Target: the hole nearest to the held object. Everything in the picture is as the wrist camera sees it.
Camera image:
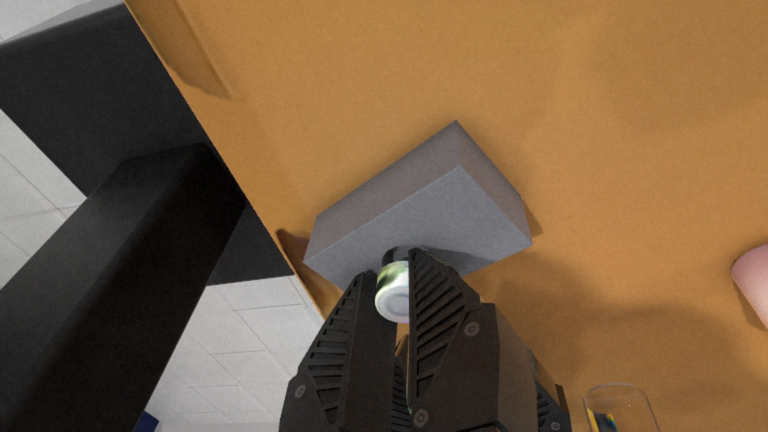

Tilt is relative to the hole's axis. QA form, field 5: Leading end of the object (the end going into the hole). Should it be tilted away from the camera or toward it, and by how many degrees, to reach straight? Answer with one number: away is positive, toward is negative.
-6°

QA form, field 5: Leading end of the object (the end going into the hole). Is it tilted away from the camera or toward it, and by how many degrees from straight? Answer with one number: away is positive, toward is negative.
6°

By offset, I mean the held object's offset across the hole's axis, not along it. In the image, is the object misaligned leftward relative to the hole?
Yes

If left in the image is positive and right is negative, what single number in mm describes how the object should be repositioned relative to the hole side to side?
-1.9 mm

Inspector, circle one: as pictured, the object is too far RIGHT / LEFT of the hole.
Left

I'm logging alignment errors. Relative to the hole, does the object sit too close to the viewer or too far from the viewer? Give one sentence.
It sits too far from the viewer.

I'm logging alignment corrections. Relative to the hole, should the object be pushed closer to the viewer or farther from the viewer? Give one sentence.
It should be pushed closer to the viewer.
